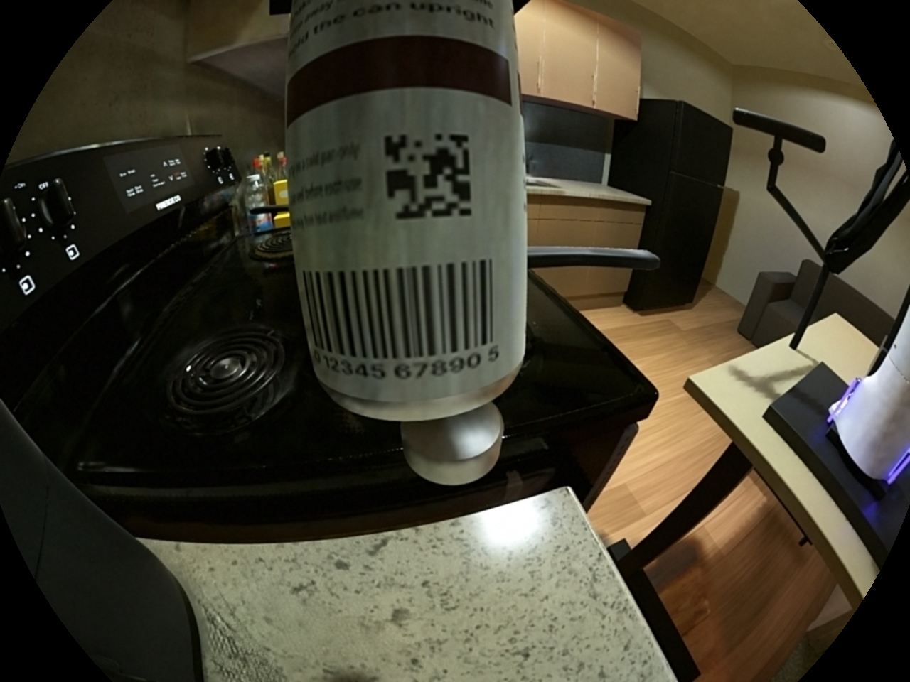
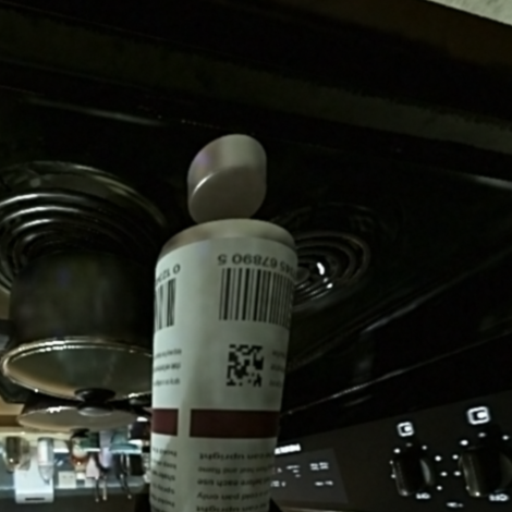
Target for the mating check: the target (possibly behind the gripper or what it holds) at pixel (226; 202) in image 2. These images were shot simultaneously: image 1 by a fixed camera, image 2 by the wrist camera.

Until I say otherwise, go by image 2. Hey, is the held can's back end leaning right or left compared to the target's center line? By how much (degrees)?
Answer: Left, 6°

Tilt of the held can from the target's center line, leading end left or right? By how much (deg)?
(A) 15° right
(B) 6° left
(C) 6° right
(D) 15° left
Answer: C

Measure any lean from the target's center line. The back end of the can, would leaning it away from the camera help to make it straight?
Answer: No

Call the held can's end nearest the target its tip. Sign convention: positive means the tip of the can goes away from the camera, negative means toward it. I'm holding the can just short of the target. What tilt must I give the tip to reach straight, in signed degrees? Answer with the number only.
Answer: 12

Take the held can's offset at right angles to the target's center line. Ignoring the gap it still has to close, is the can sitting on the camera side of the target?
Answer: No

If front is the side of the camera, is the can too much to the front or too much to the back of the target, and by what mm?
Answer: Too much to the back, 13.9 mm.
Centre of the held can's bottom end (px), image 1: (420, 367)
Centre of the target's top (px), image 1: (452, 420)
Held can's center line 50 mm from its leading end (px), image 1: (405, 165)
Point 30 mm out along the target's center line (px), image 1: (454, 315)
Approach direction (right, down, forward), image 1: [-0.02, 0.82, 0.57]
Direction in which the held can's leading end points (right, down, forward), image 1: [0.04, 0.93, 0.37]
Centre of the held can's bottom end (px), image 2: (224, 253)
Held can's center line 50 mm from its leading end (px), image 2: (215, 388)
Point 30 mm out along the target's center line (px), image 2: (228, 290)
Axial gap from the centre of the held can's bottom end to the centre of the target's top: 8.0 mm
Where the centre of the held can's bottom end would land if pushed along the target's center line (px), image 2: (224, 232)
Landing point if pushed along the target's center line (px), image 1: (421, 389)

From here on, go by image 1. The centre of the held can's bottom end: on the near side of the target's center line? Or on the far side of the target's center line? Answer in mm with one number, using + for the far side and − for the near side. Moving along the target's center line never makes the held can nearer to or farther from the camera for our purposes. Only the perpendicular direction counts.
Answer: +11.5

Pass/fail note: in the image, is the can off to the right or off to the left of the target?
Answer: Off to the left

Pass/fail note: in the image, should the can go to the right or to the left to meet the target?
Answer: To the right
